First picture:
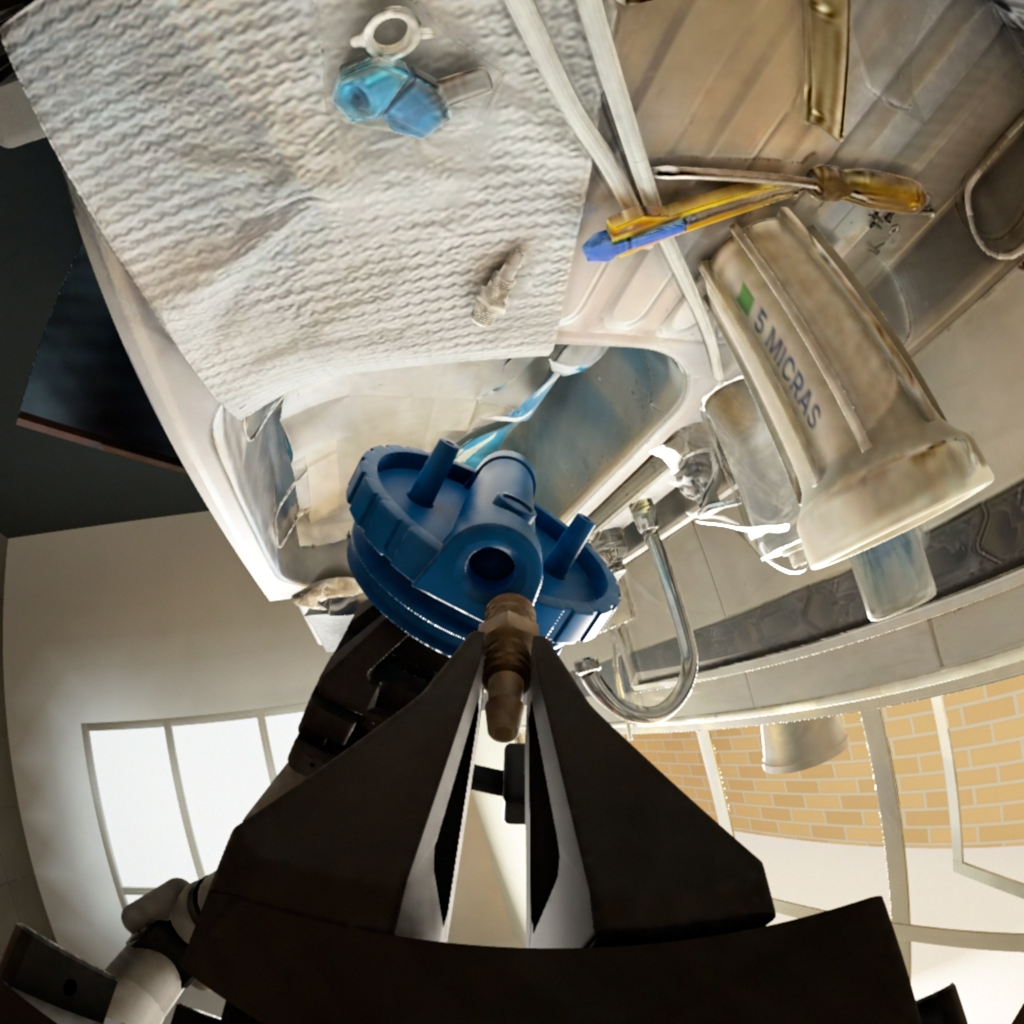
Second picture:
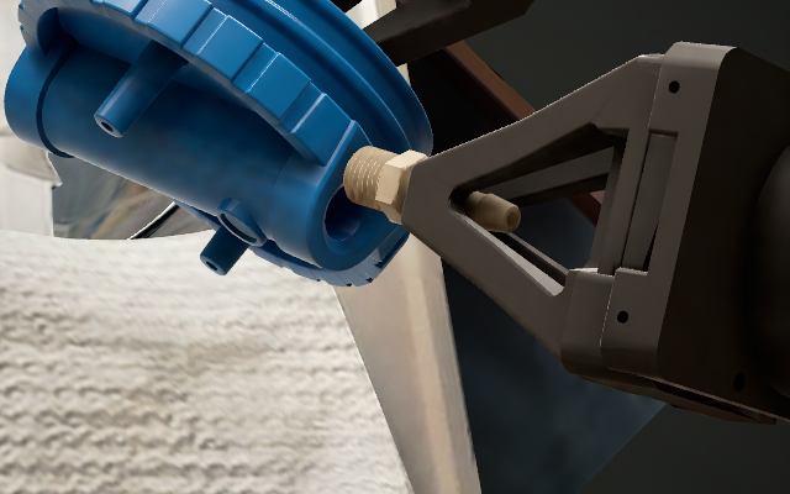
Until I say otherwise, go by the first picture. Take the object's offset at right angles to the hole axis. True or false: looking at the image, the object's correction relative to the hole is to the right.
False
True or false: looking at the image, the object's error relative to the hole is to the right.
True
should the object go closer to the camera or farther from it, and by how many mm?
closer to the camera, 9 mm
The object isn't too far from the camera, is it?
Yes, it is.
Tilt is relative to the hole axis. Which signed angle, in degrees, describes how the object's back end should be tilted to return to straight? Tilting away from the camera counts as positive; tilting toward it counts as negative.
-4°
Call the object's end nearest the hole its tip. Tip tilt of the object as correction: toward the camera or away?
As correction, the tip should be tilted 4° away from the camera.
